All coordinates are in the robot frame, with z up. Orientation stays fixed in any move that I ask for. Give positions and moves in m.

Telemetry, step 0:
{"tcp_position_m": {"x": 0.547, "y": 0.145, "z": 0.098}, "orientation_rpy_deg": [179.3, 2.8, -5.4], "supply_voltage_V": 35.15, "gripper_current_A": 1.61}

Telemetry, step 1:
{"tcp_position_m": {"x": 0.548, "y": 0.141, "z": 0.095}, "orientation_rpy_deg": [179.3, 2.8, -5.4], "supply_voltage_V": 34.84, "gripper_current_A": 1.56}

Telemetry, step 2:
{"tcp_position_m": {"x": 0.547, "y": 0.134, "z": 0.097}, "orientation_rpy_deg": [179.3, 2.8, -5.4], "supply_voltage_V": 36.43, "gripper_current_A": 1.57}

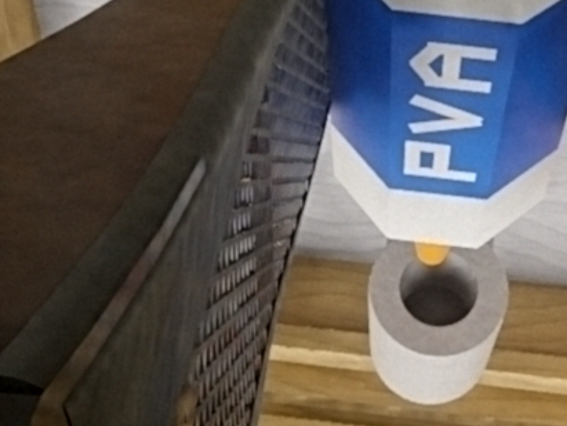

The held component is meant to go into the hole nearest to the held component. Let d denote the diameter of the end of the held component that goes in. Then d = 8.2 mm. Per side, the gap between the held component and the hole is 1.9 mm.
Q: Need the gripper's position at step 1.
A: {"x": 0.548, "y": 0.141, "z": 0.095}
